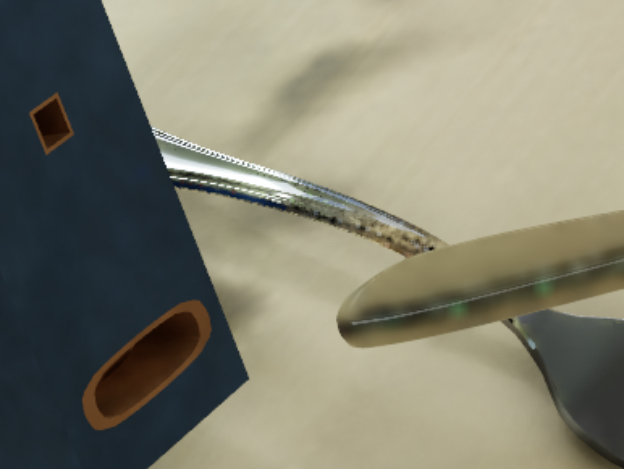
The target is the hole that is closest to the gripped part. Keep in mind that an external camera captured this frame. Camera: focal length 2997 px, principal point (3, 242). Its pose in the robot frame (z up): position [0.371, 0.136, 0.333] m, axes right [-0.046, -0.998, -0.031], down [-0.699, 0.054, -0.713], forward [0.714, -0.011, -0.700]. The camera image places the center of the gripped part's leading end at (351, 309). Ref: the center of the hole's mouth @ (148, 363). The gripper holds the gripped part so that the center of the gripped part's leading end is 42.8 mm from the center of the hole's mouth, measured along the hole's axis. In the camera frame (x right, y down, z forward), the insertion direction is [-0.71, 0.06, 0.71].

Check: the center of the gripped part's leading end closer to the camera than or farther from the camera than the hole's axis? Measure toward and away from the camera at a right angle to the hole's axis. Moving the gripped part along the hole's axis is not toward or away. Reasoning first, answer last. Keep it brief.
Leading end at (351, 309), hole at (148, 363)
Gap along the axis ≈ 42.8 mm
Pushed straight in, it lands at (118, 324)
Its miss has a component of 27.7 px closer to the camera
Scale that way ≈ 4.66 px/mm
Offset = 27.7 / 4.66 = 5.9 mm
Answer: Closer
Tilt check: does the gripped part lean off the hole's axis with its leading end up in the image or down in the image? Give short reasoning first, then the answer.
Leading end at (351, 309)
30 mm back along its center line: (540, 267)
If it were straight, that would be at (537, 298)
The difference has a component of 31.1 px up in the image
At about 7.84 px/mm, that's 31.1 / 7.84 = 4.0 mm
Its back end leans asin(4.0 / 30) = 8° that way, so its leading end points down in the image
Answer: Down
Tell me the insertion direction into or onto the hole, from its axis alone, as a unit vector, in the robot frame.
[0.49, 0.70, -0.52]
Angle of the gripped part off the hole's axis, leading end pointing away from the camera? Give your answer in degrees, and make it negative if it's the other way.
-3
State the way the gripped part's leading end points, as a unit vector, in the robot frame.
[0.37, 0.73, -0.58]
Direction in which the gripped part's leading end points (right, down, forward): [-0.73, 0.20, 0.66]
